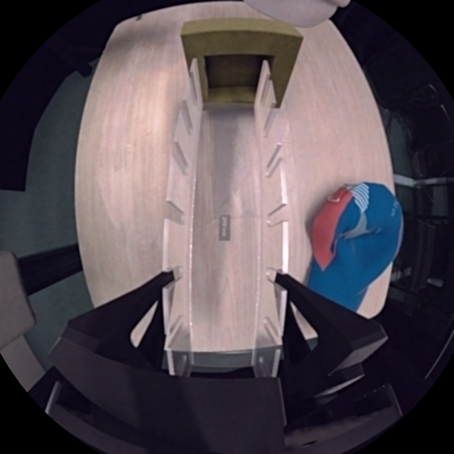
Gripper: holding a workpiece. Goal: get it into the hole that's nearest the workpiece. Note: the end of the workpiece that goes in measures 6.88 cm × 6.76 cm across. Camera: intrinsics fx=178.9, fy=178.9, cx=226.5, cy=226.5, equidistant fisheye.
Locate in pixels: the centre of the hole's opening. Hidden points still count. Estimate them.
(238, 79)

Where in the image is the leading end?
(229, 83)

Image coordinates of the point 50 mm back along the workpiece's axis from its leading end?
(228, 114)

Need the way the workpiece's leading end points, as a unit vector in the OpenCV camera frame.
[0.02, -0.99, 0.11]

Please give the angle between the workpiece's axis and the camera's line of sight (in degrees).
38°

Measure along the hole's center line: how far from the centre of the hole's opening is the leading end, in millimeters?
7.0 mm

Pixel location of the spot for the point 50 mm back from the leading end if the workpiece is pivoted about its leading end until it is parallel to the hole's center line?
(234, 114)

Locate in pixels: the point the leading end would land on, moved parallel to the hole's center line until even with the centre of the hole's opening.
(228, 79)

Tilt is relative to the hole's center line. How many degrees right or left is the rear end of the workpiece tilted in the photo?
6° left.

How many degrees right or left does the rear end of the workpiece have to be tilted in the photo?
6° right.

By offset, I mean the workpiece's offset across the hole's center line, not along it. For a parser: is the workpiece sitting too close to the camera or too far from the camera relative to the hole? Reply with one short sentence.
It is too close to the camera.

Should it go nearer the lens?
No

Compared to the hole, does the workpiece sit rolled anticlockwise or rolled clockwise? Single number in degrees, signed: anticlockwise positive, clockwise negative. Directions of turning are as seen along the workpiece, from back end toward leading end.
-2
